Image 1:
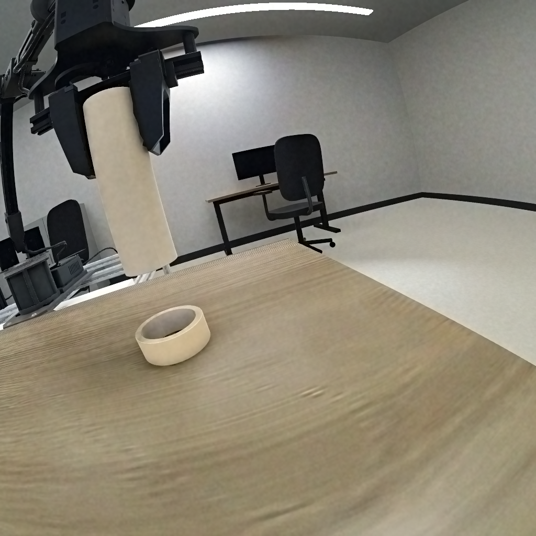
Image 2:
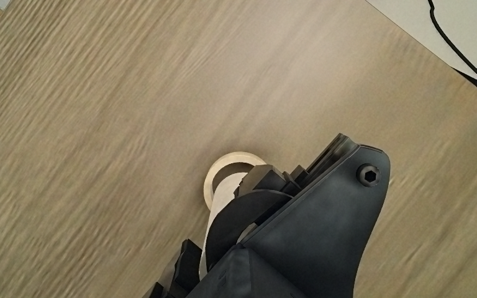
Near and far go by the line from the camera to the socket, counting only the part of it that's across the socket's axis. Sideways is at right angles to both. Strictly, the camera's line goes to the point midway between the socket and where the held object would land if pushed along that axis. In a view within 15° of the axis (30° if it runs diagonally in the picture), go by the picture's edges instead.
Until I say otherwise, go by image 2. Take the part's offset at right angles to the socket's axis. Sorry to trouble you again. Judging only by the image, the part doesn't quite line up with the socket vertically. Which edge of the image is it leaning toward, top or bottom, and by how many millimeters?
Top, 2.1 mm
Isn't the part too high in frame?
Yes
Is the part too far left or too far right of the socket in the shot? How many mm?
Right, 1.9 mm
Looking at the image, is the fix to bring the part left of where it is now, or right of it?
The fix is to bring it left.
